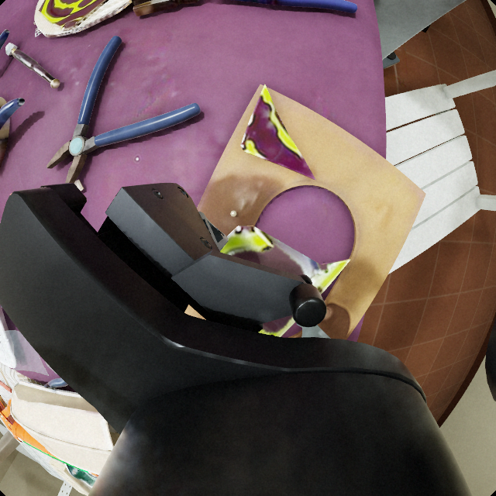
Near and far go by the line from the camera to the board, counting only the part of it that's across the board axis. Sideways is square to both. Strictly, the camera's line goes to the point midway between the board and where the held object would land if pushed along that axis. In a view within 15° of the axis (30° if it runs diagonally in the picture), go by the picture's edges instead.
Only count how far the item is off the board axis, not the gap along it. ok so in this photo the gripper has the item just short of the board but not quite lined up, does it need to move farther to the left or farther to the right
farther to the right
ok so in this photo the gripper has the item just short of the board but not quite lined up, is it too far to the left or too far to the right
too far to the left
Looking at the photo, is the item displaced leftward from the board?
Yes
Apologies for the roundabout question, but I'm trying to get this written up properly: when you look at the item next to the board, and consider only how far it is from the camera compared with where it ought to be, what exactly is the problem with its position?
It's too close to the camera
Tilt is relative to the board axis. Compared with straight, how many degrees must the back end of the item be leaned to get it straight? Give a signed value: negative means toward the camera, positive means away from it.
+4°
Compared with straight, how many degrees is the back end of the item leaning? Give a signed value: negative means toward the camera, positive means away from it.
-4°
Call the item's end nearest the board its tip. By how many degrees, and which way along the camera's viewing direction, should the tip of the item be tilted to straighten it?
4° toward the camera
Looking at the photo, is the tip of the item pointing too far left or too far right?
It's pointing too far left.
